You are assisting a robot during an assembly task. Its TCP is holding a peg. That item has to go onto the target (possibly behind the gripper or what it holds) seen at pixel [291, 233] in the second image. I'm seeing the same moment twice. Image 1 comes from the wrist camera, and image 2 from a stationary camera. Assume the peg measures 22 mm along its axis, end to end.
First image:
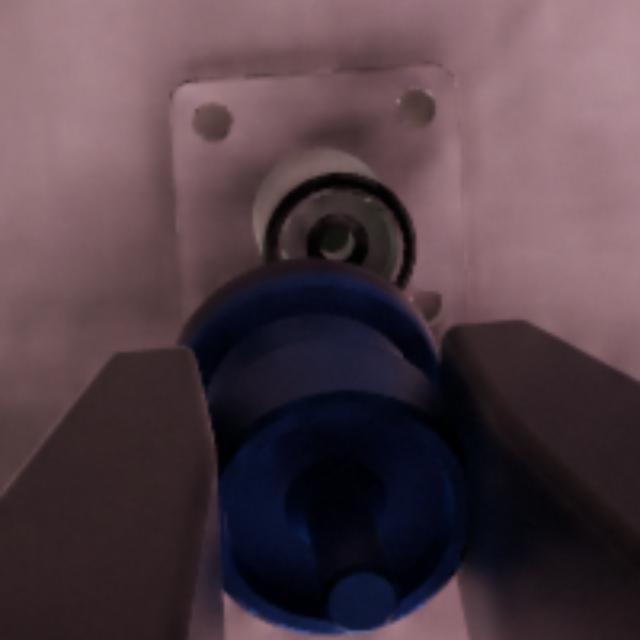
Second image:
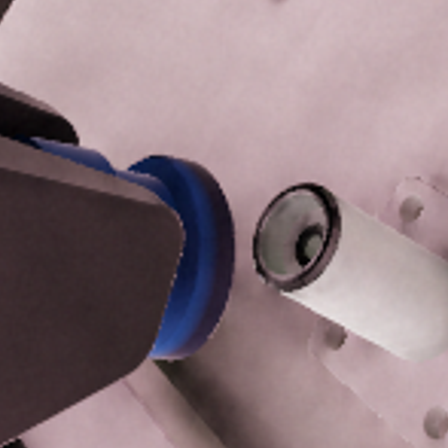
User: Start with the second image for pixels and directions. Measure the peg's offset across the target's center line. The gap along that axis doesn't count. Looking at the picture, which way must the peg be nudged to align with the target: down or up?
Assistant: Up

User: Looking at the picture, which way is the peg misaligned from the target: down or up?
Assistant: Down

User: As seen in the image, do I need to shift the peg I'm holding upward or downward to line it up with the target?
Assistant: upward

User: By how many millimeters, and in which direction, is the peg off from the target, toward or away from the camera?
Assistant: 3.6 mm away from the camera

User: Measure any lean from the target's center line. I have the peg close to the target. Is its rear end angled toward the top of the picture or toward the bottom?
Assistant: Bottom
